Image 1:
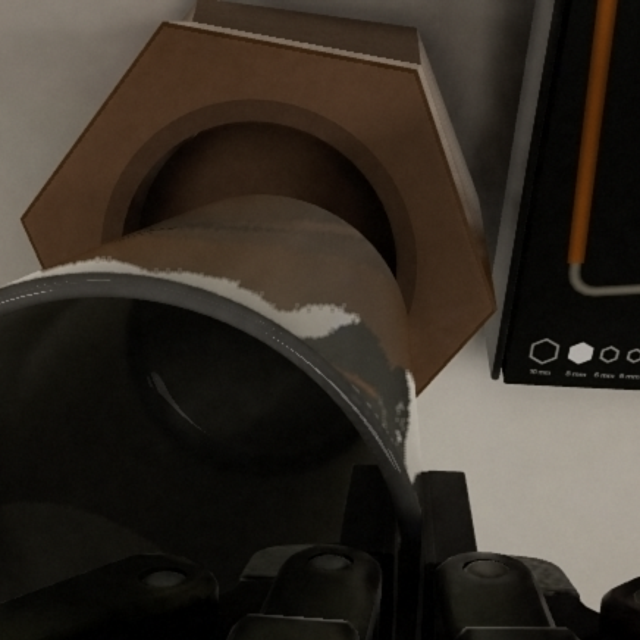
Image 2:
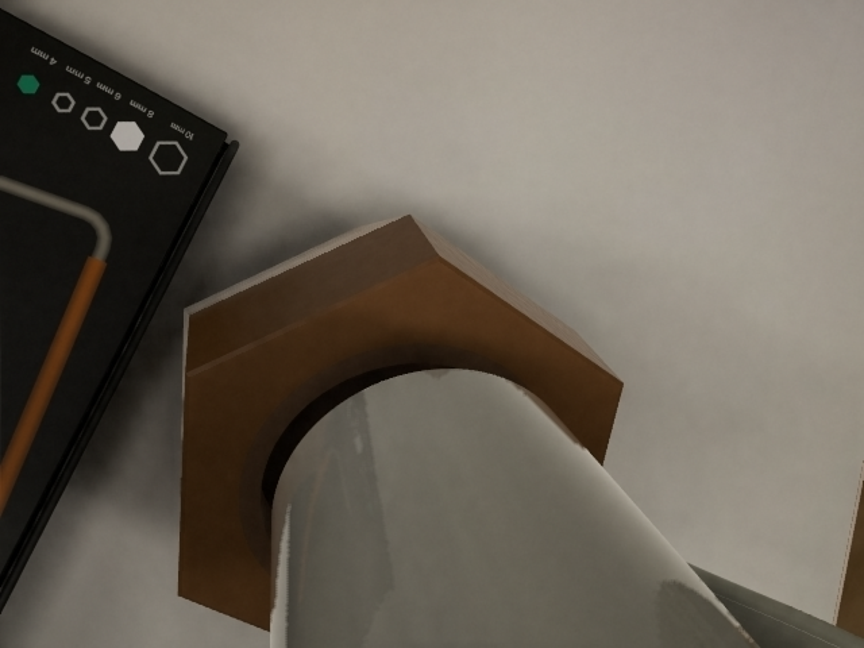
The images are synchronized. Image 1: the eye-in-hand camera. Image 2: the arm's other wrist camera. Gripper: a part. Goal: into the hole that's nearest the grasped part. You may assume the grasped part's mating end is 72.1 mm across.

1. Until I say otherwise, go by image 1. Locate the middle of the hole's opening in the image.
(257, 264)

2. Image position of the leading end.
(266, 339)

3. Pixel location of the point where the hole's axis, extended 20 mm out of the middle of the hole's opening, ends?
(244, 281)

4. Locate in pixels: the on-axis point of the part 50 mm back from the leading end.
(227, 402)

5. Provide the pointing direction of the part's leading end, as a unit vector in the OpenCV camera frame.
[0.07, -0.33, 0.94]

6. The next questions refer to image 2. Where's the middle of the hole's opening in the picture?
(403, 489)

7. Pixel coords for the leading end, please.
(429, 506)

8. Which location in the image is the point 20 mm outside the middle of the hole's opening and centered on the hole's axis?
(420, 538)

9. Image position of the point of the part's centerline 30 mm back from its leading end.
(464, 600)

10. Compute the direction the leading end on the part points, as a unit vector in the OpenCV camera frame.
[-0.23, -0.41, 0.88]

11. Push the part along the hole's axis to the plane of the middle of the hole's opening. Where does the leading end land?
(405, 442)

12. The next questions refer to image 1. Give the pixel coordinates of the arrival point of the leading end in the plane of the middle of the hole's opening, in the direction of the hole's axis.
(282, 312)

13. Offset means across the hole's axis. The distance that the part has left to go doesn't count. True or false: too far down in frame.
True

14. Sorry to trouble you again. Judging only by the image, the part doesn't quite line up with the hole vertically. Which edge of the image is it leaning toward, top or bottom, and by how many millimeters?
Bottom, 13 mm

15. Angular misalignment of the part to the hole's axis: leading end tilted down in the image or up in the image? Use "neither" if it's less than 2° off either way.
neither
